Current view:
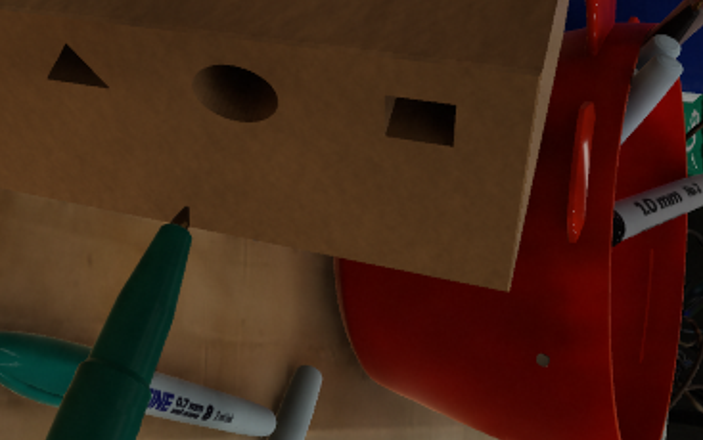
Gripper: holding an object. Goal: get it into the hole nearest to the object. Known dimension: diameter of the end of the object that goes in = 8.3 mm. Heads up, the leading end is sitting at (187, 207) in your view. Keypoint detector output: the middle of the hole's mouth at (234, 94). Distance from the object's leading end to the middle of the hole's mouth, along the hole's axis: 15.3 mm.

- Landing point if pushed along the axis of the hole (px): (227, 103)
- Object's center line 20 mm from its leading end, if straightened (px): (127, 362)
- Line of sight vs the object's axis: 65°
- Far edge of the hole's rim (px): (225, 118)

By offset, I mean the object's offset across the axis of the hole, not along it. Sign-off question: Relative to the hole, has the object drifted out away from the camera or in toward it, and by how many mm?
Out away from the camera, 2.1 mm

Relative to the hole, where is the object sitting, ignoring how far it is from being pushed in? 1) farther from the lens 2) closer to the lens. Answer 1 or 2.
1

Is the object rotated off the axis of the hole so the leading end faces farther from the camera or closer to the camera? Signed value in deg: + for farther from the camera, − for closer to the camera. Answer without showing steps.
-6

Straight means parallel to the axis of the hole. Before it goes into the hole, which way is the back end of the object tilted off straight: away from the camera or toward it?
The back end is tilted 6° away from the camera.
